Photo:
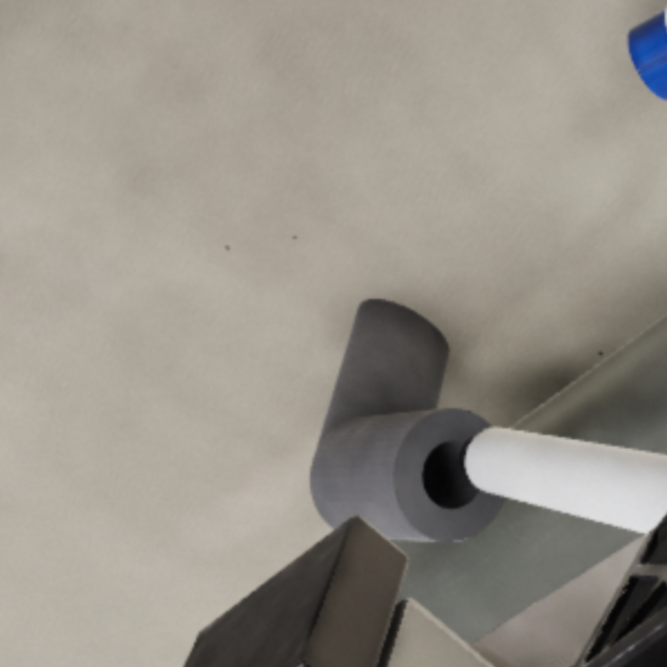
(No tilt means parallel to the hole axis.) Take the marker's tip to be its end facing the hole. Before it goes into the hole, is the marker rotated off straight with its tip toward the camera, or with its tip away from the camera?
It's rotated with its tip away from the camera.

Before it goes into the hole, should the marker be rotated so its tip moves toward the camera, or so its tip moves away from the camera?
It should be rotated so its tip moves toward the camera.

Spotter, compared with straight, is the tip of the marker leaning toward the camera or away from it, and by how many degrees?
Away from the camera, 6°

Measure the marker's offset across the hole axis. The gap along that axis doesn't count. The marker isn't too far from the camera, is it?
Yes, it is.

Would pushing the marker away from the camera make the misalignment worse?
Yes

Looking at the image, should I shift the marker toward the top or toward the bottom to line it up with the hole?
Shift it toward the bottom of the image.

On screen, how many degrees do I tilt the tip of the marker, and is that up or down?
5°, down

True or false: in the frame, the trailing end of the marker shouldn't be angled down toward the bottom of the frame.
True
